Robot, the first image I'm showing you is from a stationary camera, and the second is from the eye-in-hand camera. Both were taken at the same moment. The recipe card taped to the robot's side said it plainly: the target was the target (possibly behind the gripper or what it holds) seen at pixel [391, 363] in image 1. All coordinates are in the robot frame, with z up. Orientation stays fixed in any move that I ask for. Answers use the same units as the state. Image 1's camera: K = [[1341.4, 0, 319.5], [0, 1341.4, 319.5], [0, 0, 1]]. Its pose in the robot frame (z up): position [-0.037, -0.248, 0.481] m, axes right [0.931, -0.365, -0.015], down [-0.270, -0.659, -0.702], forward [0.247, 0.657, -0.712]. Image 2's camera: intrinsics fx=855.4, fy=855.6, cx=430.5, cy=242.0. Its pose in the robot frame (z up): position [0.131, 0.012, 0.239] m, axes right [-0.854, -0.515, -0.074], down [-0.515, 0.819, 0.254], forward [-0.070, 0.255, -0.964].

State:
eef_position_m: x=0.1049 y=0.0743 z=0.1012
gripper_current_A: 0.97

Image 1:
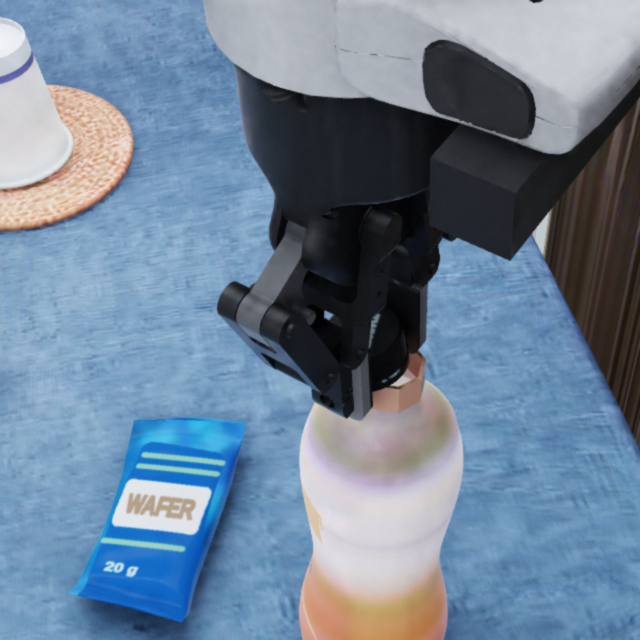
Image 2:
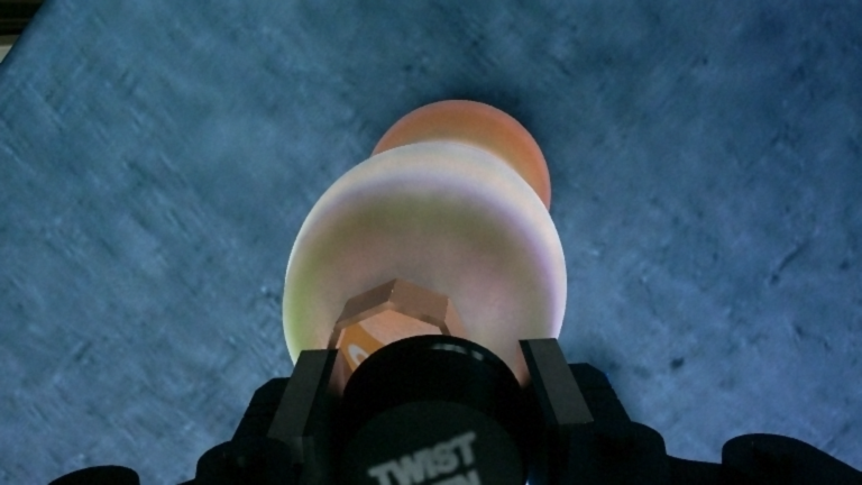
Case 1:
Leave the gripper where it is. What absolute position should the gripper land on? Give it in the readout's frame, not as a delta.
x=0.1049 y=0.0743 z=0.1012
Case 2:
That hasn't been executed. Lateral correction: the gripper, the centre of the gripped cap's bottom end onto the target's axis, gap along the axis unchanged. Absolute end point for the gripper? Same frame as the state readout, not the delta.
x=0.1143 y=0.0729 z=0.1012
